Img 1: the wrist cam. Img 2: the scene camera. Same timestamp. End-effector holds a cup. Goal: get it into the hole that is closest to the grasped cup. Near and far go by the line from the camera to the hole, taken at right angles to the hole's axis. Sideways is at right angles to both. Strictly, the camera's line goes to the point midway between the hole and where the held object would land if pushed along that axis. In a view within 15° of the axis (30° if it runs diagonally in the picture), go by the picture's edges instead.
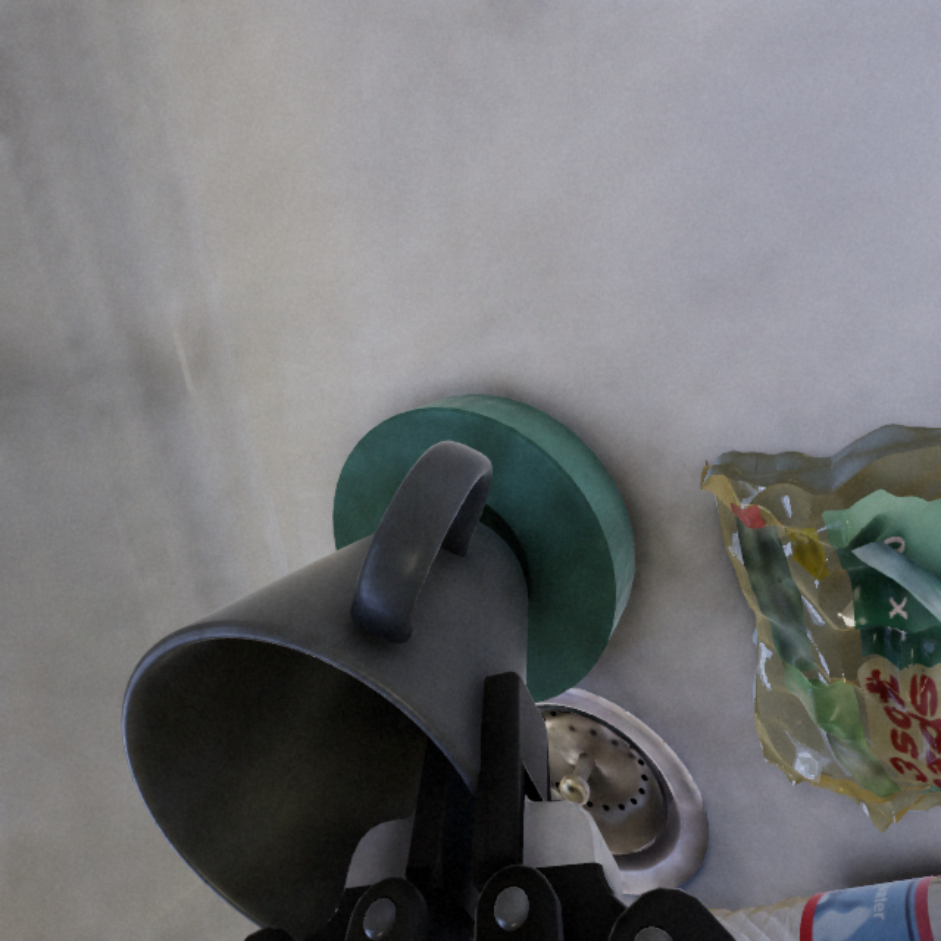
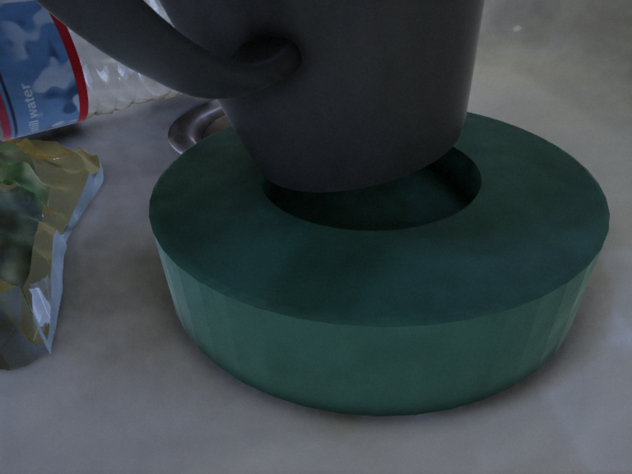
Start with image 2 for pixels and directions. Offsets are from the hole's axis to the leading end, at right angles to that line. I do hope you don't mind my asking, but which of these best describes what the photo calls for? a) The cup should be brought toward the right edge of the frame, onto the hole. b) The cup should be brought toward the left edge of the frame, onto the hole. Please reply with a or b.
a

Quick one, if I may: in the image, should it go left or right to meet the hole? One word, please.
right

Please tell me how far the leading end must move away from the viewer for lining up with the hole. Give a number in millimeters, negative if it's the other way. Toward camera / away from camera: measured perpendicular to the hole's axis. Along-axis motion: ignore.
-1.9

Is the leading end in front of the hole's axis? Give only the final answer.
No

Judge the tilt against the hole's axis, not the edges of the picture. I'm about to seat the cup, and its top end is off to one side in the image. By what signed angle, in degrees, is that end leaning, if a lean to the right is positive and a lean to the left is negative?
-11°
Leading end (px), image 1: [451, 581]
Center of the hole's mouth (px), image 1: [454, 566]
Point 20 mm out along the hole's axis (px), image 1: [426, 590]
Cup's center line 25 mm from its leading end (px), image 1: [426, 619]
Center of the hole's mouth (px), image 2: [368, 170]
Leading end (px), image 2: [357, 143]
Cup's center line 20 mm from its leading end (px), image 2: [344, 73]
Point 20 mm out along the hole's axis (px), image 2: [370, 102]
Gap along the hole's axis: 7.5 mm
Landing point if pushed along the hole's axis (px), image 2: [357, 167]
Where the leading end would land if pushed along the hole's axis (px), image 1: [461, 572]

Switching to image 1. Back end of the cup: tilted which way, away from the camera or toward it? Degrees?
Toward the camera, 7°

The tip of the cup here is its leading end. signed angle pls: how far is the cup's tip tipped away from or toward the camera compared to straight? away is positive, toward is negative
+7°
